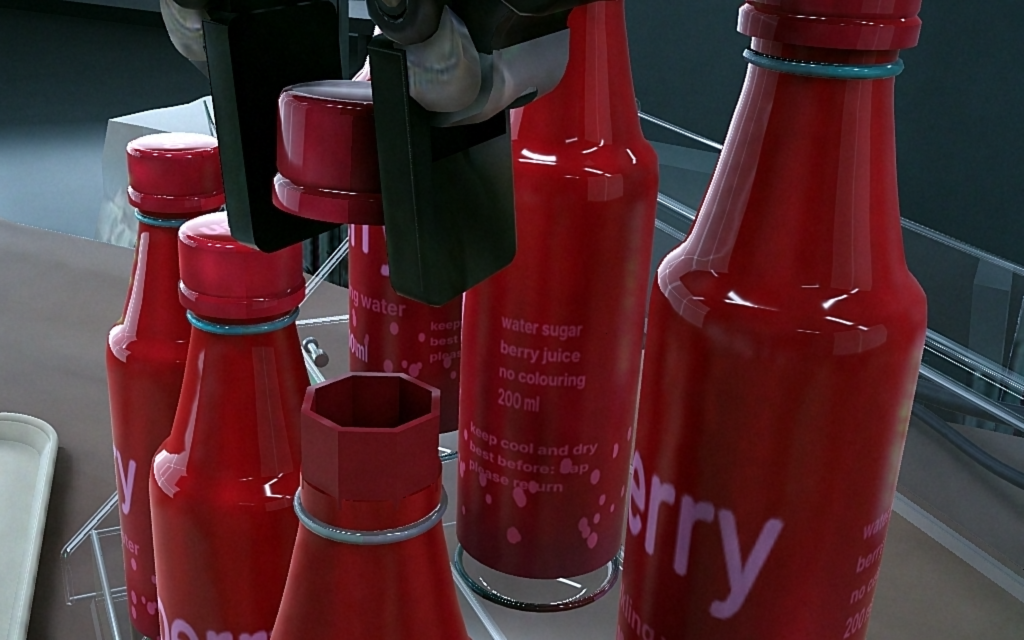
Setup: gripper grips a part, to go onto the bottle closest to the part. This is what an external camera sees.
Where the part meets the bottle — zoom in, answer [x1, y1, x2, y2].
[190, 80, 650, 540]
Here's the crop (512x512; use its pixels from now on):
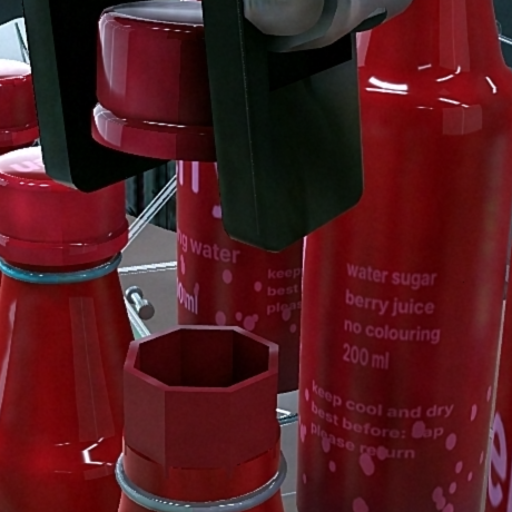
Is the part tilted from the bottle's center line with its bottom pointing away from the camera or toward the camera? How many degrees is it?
4° toward
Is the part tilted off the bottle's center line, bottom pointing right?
no
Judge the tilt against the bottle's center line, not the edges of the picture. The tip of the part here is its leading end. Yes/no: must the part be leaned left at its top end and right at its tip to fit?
yes
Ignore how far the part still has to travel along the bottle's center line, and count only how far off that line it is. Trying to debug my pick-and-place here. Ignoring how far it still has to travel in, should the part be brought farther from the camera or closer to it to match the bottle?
Closer
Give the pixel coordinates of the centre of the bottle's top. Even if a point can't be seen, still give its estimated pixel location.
(202, 356)
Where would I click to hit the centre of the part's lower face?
(198, 137)
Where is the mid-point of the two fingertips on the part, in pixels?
(203, 186)
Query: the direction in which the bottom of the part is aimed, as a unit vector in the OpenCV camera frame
[-0.07, 0.95, 0.30]
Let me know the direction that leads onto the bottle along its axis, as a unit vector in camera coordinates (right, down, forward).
[-0.05, 0.93, 0.37]
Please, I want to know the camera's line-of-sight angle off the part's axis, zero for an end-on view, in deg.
78
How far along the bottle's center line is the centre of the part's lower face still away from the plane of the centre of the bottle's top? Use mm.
33 mm
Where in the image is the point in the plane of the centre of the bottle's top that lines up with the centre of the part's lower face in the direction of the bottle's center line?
(197, 352)
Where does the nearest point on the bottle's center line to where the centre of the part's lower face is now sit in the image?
(203, 141)
